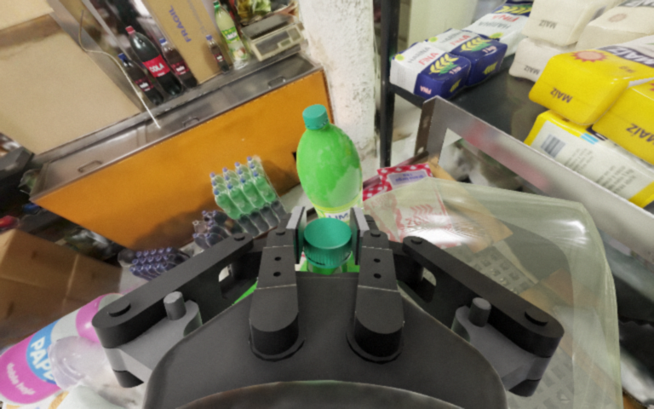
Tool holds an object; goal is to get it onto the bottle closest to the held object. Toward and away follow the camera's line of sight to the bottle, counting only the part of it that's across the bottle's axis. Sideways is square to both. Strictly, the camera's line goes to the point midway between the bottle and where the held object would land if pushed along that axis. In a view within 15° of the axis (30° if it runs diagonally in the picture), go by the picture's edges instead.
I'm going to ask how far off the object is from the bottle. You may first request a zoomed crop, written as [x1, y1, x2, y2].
[280, 200, 380, 300]
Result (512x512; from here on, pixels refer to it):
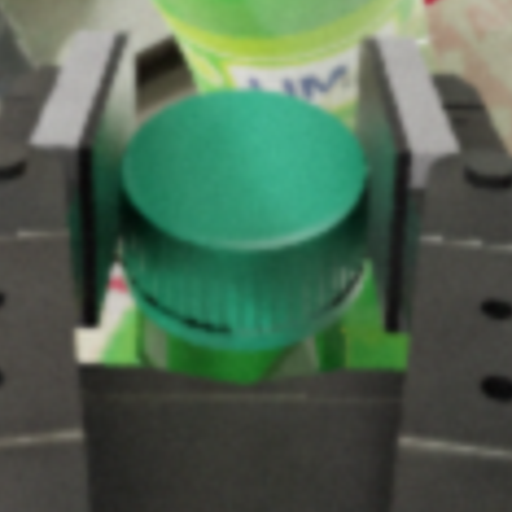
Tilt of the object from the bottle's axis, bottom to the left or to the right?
Left
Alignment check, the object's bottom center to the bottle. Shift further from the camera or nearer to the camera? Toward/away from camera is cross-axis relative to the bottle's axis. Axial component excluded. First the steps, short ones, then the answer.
Bottom at (243, 255), bottle at (218, 314)
Gap along the axis ≈ 18.7 mm
Pushed straight on, it lands at (269, 311)
Its miss has a component of 21.8 px nearer to the camera
Scale that way ≈ 6.53 px/mm
Offset = 21.8 / 6.53 = 3.3 mm
So: Further
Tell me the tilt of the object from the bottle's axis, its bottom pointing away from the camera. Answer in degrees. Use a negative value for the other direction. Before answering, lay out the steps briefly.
Bottom at (243, 255)
10 mm back along its center line: (243, 197)
If it were straight, that would be at (227, 220)
The difference has a component of 15.8 px further from the camera
At about 7.13 px/mm, that's 15.8 / 7.13 = 2.2 mm
Its tail end leans asin(2.2 / 10) = 13° that way, so its bottom points nearer to the camera
So: -13
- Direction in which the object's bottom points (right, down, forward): [0.00, 0.83, 0.56]
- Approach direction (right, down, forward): [0.20, 0.58, 0.79]
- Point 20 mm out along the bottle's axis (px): (185, 254)
